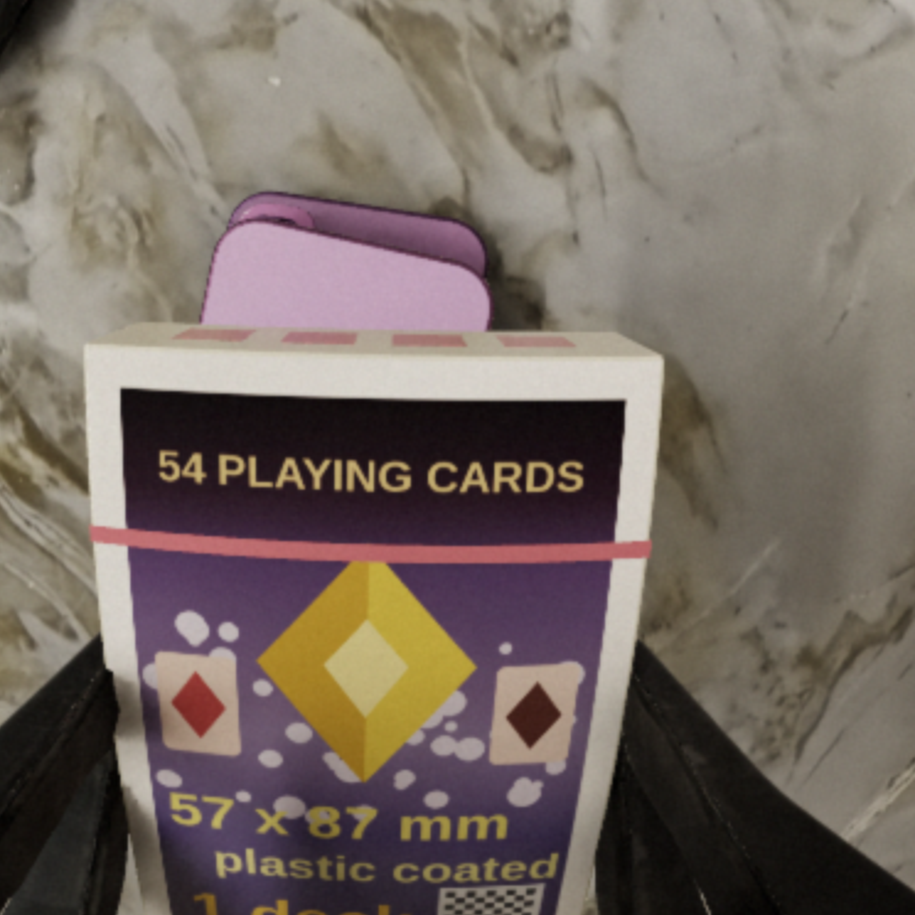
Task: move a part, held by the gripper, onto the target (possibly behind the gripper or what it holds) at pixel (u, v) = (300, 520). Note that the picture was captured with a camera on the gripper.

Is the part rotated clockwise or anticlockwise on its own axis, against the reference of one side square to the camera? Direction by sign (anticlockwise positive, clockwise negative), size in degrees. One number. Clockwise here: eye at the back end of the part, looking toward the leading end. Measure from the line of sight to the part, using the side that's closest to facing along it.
2
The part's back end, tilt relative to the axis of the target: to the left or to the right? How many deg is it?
Right, 1°
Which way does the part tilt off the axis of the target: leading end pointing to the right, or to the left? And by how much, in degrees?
Left, 1°
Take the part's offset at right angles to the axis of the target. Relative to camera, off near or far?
Near
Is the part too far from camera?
No
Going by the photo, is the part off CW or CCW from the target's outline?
It's off 11° CCW.
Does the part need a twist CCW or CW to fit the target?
It needs an 11° twist CW.
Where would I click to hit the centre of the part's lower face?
(369, 655)
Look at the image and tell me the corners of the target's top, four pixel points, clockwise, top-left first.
(220, 206), (506, 270), (375, 769), (132, 709)
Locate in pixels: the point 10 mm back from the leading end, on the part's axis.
(367, 694)
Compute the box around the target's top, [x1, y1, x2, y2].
[132, 206, 506, 769]
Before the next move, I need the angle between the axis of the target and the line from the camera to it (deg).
21°
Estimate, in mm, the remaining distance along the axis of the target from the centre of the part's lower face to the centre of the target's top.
98.5 mm
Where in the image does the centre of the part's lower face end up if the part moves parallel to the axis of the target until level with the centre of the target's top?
(385, 461)
